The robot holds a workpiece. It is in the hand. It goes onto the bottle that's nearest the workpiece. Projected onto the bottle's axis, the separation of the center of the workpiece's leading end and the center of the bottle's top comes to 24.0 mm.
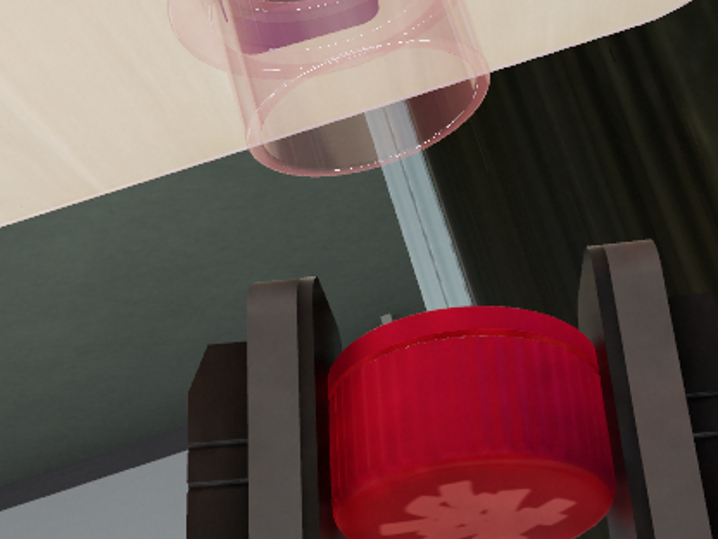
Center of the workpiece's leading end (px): (462, 378)
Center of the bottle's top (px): (370, 115)
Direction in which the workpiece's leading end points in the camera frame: [-0.07, -0.86, 0.51]
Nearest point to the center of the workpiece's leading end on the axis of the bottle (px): (442, 341)
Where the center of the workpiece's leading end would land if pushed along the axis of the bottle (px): (399, 182)
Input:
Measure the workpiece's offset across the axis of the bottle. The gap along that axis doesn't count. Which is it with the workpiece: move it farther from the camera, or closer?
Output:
Move it closer to the camera, 18 mm.
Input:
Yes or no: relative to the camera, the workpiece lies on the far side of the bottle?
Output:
Yes
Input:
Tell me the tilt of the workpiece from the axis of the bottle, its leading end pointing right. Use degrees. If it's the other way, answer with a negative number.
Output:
+10.9
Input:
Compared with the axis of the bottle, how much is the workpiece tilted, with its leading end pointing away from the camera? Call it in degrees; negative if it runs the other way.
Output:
+16.9
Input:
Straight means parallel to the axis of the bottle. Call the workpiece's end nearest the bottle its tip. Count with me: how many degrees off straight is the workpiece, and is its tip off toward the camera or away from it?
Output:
16.9 degrees, away from the camera.
